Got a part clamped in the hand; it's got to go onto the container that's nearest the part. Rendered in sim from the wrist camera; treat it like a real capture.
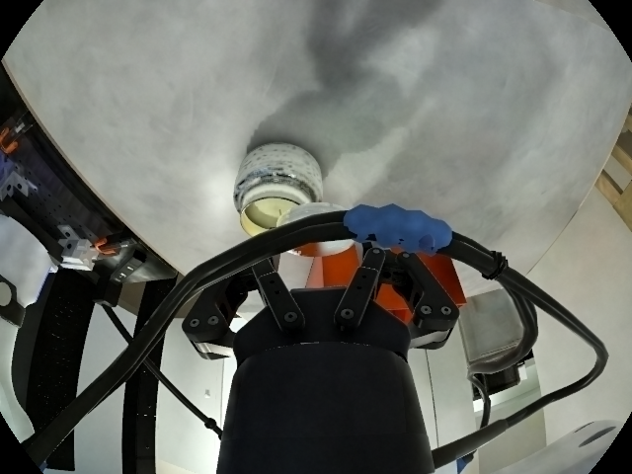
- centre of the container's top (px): x=275, y=223
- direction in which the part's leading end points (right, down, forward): [-0.04, -0.87, 0.49]
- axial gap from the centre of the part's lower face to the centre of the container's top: 4.8 mm
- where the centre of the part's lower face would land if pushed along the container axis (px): x=316, y=221
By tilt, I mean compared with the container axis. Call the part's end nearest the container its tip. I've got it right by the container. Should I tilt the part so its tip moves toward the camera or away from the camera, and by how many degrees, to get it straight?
Tip away from the camera, 8°
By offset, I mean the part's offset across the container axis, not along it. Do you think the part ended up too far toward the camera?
Yes
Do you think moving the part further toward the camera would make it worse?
Yes
